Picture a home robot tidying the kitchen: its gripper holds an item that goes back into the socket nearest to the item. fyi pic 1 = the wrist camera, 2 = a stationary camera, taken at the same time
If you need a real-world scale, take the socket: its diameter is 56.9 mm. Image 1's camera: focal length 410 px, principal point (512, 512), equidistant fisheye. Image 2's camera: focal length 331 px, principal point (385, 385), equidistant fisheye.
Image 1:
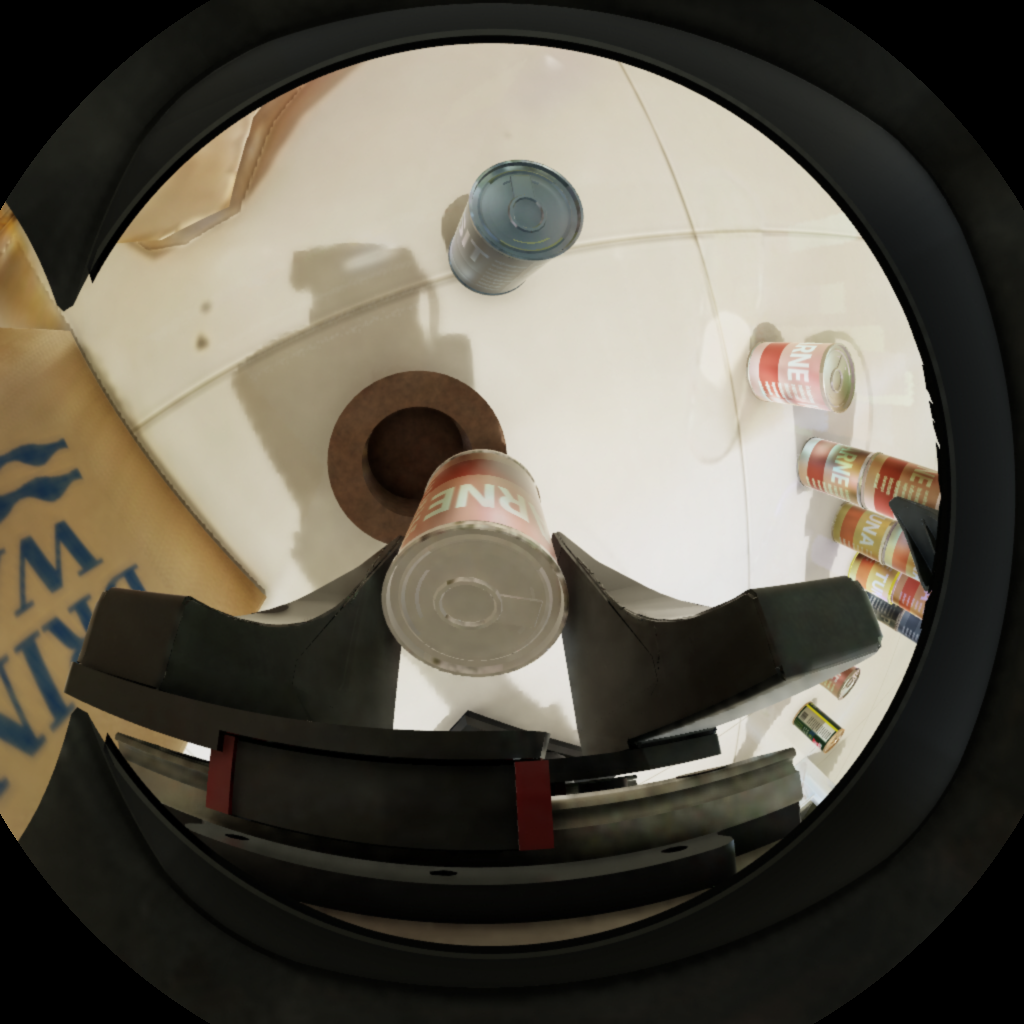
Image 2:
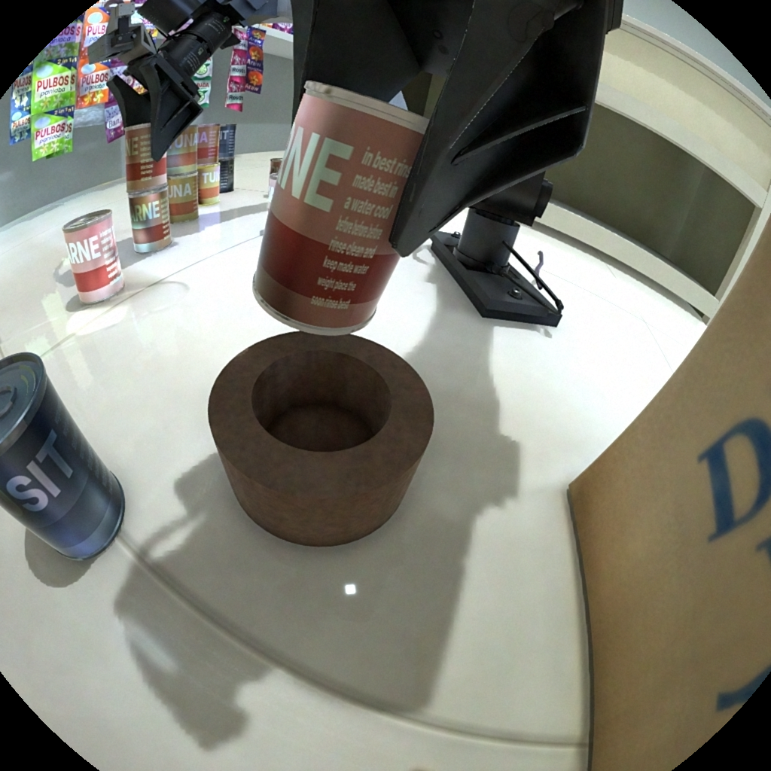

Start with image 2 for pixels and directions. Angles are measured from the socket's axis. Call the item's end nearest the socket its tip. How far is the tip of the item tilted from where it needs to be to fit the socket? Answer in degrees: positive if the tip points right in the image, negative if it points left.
-11°

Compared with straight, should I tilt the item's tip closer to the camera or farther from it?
Closer to the camera.

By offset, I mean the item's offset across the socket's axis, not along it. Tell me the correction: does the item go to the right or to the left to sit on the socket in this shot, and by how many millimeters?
To the right, 5.2 millimeters

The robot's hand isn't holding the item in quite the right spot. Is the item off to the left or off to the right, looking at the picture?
It's off to the left.

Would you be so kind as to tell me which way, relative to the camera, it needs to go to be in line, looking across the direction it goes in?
Toward the camera
